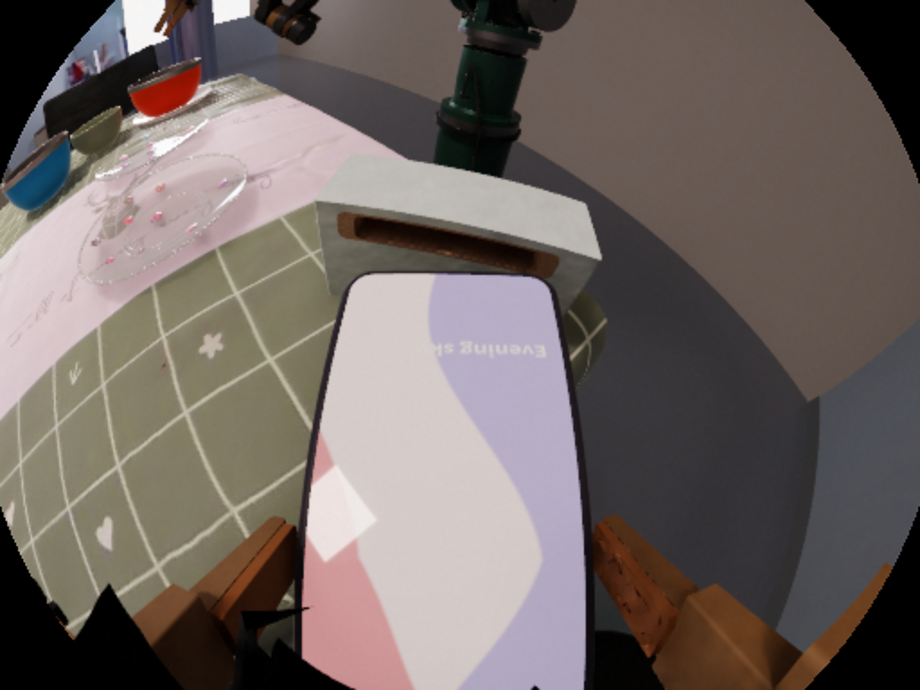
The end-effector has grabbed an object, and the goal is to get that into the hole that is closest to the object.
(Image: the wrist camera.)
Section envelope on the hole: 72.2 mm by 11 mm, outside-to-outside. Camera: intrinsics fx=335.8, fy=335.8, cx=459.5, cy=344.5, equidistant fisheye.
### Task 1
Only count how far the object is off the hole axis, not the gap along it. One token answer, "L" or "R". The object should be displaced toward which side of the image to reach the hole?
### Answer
L
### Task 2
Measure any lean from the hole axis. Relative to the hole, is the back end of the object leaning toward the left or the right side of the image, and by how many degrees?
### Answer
Toward the right side, 6 degrees
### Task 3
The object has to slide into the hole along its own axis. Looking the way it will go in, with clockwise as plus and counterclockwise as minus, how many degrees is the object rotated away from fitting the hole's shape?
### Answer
-9°
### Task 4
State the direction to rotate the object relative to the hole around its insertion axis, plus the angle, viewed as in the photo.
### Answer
clockwise, 9°
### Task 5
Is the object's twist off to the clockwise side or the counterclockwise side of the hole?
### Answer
counterclockwise
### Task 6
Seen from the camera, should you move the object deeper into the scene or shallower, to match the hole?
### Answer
Shallower
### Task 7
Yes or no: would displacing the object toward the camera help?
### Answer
Yes
